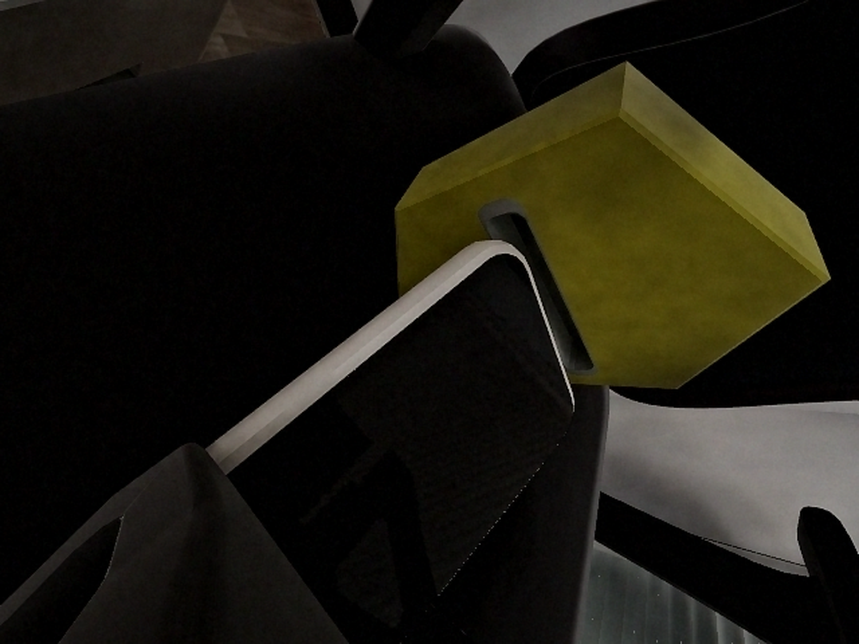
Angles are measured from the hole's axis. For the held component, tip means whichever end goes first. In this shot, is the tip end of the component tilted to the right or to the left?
It's tilted to the right.
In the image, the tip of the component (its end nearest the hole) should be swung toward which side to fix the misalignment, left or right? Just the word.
left
